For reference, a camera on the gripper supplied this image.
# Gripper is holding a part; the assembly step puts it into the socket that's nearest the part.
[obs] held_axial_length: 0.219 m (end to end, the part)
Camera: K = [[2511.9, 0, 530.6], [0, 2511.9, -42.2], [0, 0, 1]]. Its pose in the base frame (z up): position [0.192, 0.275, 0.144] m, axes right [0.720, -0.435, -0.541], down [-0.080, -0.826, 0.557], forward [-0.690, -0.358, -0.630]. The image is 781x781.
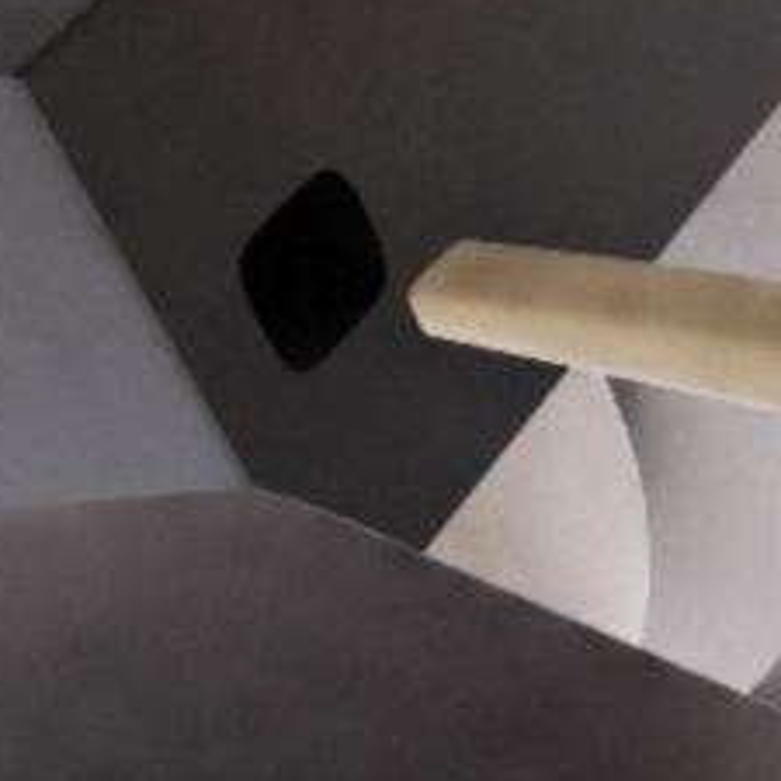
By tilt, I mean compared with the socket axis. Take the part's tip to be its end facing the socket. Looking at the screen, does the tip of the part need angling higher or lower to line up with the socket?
Lower

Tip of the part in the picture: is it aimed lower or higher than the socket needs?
higher

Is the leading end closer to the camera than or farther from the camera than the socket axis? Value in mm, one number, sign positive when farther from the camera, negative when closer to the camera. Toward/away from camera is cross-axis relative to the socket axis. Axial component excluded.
-6

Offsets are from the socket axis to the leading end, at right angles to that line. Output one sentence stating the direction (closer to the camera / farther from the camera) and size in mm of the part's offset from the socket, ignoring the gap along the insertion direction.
The part is 6 mm closer to the camera.

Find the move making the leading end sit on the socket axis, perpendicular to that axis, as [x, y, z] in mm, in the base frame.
[-0.4, -4.4, -4.8]

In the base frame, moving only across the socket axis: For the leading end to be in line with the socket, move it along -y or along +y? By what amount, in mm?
-y, 4 mm

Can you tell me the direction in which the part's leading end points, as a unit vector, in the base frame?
[-0.99, 0.05, -0.10]

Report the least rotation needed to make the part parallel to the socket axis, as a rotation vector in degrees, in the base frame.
[1, 6, -2]

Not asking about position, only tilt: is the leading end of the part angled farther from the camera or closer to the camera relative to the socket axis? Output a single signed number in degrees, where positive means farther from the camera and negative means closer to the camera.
5.7

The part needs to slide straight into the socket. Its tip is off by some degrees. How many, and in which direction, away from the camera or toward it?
5.7 degrees, away from the camera.
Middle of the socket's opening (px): (315, 270)
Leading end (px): (443, 286)
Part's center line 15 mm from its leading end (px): (644, 321)
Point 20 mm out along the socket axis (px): (573, 297)
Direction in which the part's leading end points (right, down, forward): [-0.68, -0.02, 0.73]

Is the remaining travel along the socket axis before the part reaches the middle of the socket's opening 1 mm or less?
No
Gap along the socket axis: 16 mm
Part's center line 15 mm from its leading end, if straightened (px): (666, 309)
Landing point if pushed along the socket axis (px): (234, 264)
